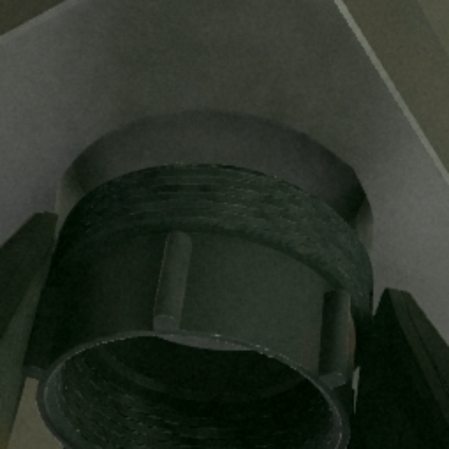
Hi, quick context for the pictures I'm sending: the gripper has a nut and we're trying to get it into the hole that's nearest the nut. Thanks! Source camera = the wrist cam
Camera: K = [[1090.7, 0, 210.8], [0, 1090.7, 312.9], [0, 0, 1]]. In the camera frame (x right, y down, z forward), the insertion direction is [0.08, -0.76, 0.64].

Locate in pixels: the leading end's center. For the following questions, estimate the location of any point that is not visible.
[213, 270]

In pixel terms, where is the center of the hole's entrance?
[213, 234]

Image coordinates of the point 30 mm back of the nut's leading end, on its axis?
[192, 413]

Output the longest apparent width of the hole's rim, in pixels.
320 px

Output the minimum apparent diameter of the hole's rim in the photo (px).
224 px

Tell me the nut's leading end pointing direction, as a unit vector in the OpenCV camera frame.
[0.12, -0.80, 0.59]

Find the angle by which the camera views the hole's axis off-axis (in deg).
46°

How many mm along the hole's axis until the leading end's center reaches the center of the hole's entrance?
14.2 mm

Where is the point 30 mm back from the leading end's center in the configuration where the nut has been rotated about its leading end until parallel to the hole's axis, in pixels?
[199, 407]

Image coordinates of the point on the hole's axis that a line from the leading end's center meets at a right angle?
[207, 290]

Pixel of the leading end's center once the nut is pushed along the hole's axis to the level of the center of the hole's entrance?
[218, 215]

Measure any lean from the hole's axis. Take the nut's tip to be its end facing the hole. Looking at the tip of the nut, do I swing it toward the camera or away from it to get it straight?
Away

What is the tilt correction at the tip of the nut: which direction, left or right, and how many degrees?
Left, 2°

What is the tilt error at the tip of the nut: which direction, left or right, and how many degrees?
Right, 2°

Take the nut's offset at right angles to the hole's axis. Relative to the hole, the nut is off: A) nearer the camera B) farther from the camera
A

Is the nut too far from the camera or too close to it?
Too close to the camera, by 5.4 mm.

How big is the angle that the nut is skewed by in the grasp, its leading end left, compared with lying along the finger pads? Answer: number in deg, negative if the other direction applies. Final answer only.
0
